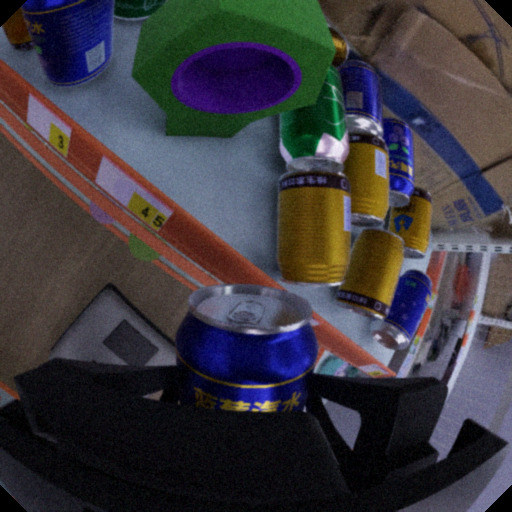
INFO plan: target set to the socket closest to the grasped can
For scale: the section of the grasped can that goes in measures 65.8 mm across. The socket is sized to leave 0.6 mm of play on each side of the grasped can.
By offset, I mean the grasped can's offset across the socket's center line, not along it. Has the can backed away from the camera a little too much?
No

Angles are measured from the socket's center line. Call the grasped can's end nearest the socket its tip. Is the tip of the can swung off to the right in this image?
Yes.

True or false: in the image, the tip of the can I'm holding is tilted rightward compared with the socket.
True

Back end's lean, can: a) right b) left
b

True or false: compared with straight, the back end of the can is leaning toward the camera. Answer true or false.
false

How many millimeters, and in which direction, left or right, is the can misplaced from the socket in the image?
1.4 mm, left
